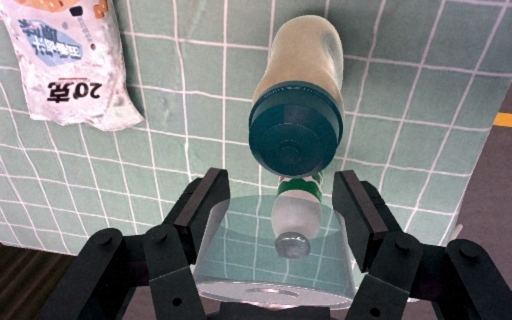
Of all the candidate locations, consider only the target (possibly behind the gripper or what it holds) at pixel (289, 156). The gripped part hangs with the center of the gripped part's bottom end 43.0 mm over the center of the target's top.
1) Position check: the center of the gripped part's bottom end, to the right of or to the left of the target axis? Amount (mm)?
0.5 mm left
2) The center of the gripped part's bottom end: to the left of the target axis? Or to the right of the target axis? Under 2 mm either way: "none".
none
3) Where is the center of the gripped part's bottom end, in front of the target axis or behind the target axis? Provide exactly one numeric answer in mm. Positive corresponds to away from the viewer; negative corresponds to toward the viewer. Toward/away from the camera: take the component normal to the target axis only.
-1.6
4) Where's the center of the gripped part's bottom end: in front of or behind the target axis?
In front
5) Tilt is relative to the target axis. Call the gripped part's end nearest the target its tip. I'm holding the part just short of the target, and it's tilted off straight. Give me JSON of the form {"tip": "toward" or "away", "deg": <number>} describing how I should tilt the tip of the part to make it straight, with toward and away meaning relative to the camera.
{"tip": "away", "deg": 25}
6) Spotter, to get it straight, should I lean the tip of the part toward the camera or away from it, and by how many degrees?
Away from the camera, 25°
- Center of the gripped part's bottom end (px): (276,220)
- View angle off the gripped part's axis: 71°
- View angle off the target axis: 36°
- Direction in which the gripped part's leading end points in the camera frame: [0.09, -0.88, 0.47]
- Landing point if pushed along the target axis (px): (289,153)
